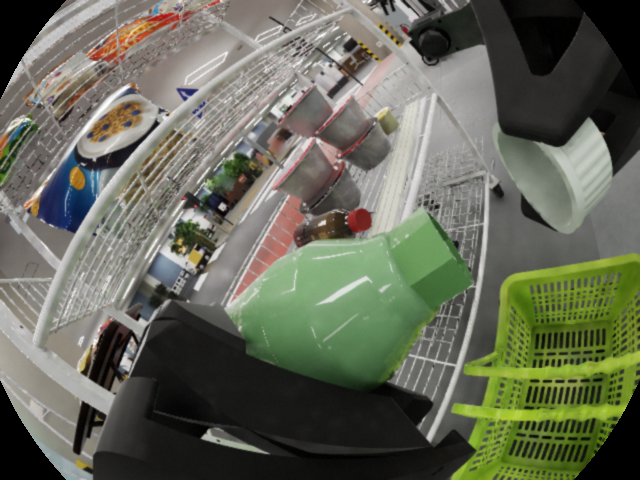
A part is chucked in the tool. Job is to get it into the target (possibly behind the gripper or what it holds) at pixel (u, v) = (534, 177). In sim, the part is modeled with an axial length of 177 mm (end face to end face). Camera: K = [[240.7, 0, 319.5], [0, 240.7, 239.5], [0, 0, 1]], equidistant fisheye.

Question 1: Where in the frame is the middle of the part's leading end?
(451, 245)
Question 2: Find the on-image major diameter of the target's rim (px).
117 px
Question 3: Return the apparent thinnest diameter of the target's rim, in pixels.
40 px
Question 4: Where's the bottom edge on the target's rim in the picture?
(565, 226)
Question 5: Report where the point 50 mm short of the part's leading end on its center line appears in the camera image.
(326, 324)
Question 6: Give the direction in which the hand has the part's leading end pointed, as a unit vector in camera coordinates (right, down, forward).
[0.66, -0.58, -0.48]
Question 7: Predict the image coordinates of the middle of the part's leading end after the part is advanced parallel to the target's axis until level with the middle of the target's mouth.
(527, 183)
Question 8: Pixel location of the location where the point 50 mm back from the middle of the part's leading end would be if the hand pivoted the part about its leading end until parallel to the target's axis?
(324, 324)
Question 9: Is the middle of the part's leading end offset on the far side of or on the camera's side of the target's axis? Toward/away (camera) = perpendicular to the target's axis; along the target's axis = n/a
far side
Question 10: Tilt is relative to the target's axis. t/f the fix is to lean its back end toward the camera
true
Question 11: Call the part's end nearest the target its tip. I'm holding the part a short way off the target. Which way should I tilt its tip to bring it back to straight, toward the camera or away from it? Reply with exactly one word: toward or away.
away
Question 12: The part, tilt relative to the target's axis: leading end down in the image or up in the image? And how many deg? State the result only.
0°
